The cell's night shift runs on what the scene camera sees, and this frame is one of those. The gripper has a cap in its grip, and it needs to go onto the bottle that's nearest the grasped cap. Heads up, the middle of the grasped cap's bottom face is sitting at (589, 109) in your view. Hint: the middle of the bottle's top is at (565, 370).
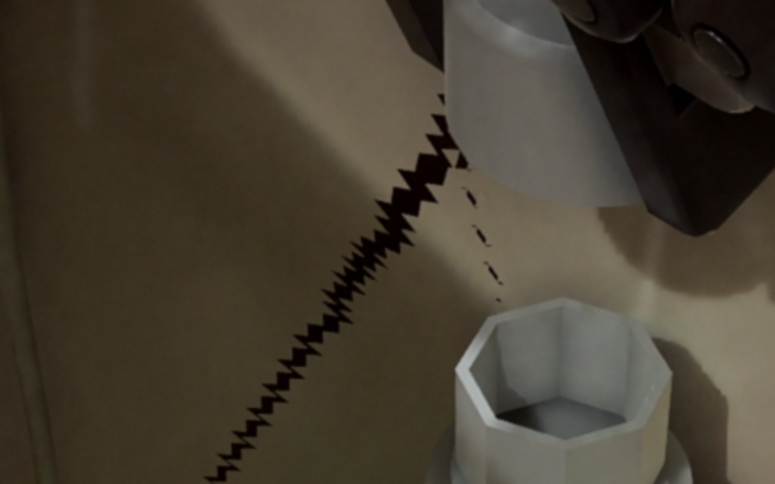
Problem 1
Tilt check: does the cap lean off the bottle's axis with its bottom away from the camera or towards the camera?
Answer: away
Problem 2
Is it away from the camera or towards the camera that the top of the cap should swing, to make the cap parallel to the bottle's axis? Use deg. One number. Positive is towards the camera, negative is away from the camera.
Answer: -2
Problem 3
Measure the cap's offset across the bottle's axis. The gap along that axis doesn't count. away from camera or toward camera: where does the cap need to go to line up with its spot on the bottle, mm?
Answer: toward camera, 4.1 mm
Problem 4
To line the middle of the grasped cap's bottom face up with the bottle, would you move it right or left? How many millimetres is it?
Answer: left, 1.3 mm
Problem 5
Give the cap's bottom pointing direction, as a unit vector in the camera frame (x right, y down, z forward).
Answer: [-0.10, 0.65, 0.75]
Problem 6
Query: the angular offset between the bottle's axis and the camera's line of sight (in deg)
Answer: 45°
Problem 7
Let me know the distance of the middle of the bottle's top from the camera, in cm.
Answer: 26.1 cm
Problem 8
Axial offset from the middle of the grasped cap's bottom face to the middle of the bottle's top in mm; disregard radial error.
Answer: 34.7 mm
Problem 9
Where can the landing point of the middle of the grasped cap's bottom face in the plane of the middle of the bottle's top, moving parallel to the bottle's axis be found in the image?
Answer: (577, 345)
